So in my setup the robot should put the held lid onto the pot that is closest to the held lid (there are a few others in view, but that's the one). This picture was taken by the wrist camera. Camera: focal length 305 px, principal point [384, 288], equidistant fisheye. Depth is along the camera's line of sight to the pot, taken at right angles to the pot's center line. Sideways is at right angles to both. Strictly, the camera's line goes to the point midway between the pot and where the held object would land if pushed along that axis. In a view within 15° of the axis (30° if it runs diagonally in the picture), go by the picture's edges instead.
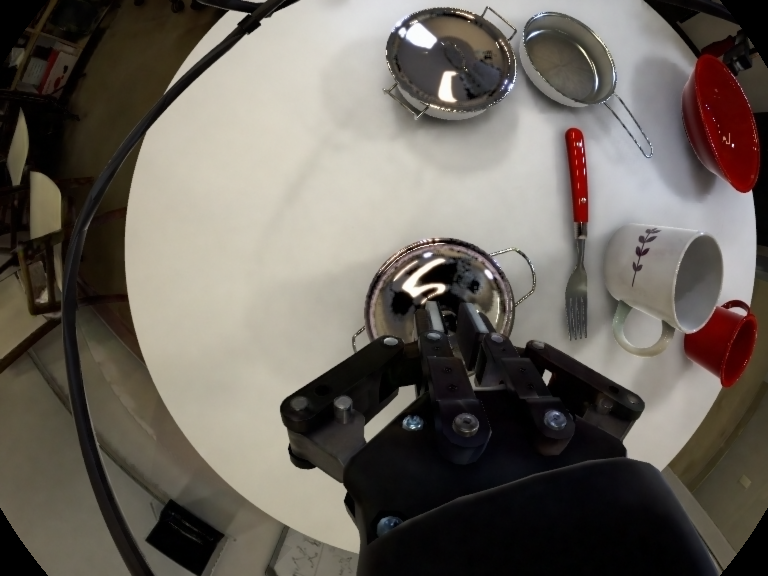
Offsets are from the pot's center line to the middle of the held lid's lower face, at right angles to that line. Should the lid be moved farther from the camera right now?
Yes

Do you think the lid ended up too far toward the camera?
Yes

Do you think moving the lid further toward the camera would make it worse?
Yes

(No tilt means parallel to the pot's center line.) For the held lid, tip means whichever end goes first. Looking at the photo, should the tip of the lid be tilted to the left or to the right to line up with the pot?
To the right.

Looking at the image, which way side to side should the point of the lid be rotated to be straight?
Right

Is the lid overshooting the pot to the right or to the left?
left

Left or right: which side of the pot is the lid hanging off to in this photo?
left
